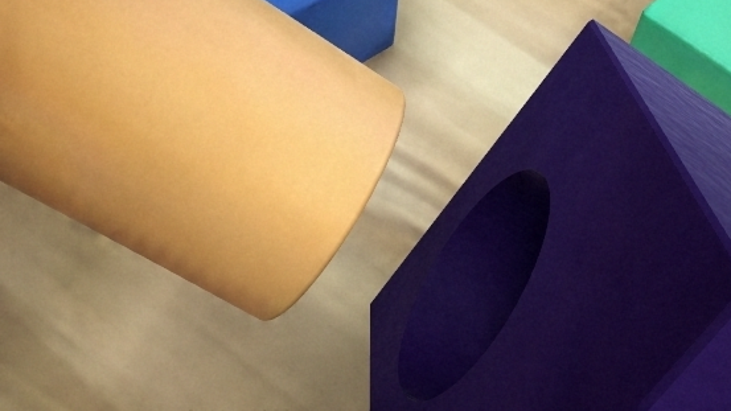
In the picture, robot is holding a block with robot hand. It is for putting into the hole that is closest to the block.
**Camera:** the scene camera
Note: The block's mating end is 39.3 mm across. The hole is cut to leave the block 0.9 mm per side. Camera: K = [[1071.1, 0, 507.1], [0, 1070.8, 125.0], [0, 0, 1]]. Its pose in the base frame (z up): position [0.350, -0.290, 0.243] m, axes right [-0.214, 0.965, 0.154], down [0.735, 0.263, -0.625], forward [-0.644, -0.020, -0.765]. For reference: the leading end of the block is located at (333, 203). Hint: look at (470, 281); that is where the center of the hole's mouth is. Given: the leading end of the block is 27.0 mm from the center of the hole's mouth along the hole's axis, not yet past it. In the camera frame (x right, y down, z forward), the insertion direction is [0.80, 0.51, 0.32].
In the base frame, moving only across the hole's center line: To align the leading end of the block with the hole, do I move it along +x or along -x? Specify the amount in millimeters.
3.2 mm -x

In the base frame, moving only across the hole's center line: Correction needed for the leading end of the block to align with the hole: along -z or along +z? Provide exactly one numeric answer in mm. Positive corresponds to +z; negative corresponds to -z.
-4.0

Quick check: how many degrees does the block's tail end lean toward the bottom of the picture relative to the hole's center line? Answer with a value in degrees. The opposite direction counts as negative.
0

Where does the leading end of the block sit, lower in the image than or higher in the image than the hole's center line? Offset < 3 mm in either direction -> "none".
none

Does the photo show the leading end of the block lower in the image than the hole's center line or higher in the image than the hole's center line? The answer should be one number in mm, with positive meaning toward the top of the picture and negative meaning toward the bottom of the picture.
-0.2

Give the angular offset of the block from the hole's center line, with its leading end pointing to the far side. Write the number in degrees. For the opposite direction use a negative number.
-1

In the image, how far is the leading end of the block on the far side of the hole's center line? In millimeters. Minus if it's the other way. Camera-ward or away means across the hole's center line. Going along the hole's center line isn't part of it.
-5.6

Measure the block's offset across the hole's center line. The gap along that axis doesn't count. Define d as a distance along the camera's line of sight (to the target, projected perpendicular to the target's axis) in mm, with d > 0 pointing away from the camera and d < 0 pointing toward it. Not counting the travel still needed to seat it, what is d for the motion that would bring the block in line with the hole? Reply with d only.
5.6

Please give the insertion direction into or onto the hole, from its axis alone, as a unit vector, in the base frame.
[0.00, 0.90, -0.44]

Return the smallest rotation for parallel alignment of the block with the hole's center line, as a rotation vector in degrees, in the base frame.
[0, 0, 1]
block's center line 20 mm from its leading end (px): (212, 133)
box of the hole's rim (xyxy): [398, 169, 550, 400]
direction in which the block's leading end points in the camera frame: [0.80, 0.52, 0.31]
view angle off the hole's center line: 69°
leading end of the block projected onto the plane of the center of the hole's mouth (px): (481, 288)
